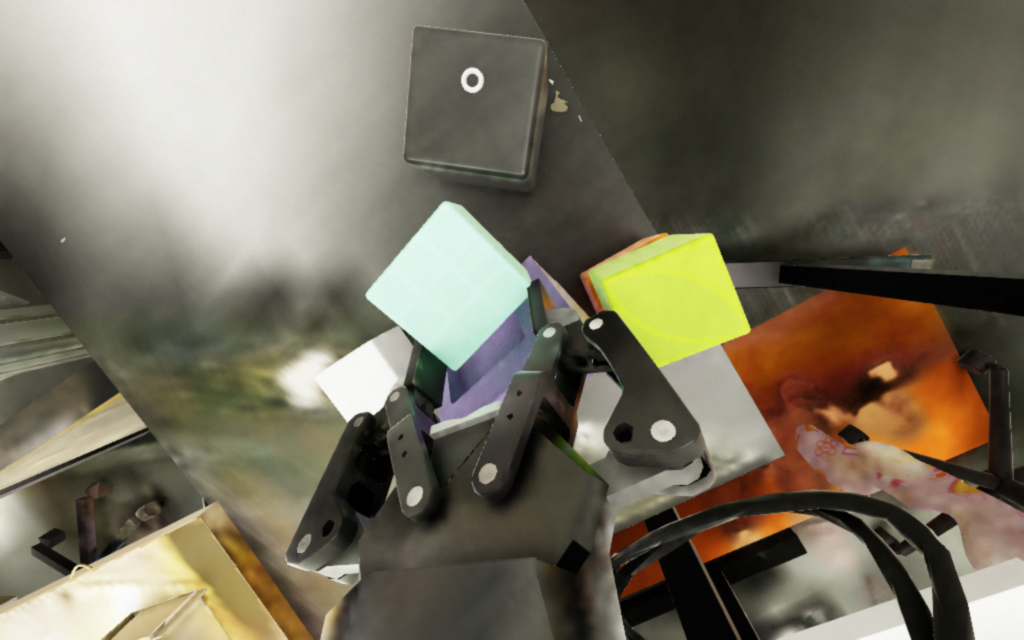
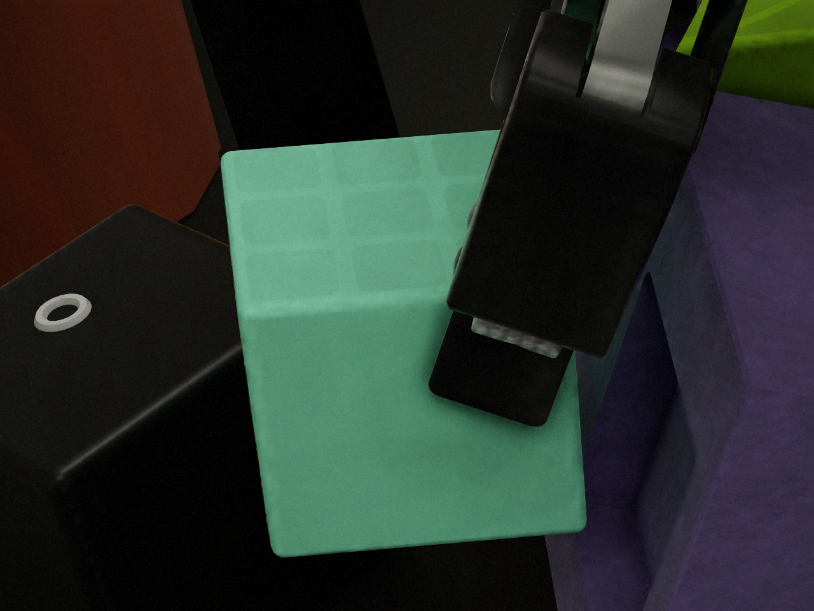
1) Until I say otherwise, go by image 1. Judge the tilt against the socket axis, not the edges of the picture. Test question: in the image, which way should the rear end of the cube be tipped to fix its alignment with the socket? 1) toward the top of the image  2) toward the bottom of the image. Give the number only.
2

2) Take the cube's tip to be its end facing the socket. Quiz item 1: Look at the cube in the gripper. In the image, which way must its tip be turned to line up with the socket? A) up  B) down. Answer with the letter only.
A

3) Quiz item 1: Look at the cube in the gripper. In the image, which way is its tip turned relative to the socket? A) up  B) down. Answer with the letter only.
B

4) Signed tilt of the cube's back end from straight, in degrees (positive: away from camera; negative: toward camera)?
+18.5°

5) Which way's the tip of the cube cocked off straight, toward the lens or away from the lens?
Toward

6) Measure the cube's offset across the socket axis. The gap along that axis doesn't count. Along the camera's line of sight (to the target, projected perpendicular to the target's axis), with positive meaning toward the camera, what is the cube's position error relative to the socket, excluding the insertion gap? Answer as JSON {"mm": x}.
{"mm": 22.3}

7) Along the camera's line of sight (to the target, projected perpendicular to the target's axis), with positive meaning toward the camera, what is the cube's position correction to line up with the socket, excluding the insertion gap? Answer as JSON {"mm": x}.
{"mm": -22.3}

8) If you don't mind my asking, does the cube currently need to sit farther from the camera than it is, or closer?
farther

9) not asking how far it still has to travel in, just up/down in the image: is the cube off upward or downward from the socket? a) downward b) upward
b

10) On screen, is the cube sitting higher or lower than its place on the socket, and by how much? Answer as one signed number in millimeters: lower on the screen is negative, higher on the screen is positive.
+18.7 mm

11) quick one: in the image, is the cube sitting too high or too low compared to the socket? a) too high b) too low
a
